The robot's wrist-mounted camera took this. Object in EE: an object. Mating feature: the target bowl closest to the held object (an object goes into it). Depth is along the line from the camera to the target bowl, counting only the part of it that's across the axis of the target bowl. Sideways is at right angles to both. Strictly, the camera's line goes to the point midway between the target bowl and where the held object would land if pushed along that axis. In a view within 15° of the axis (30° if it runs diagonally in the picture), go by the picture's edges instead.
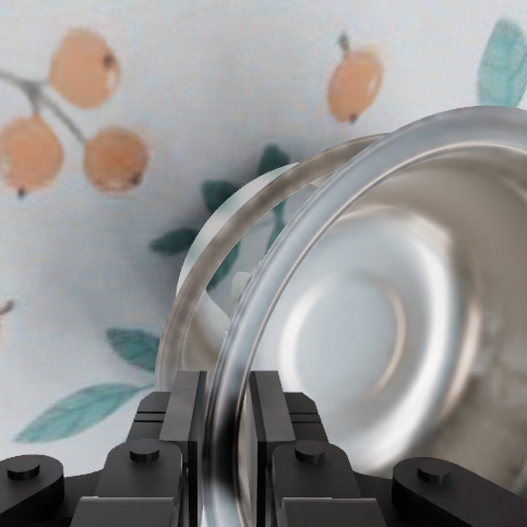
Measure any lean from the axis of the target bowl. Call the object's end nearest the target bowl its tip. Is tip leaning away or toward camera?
away
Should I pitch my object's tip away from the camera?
No.
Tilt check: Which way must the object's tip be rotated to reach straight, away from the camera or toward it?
The tip must be rotated 12° toward the camera.
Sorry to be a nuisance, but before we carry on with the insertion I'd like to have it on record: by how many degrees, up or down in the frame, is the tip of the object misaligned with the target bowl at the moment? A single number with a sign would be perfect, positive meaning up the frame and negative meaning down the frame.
-12°
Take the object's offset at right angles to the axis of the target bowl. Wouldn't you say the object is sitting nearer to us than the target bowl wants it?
Yes
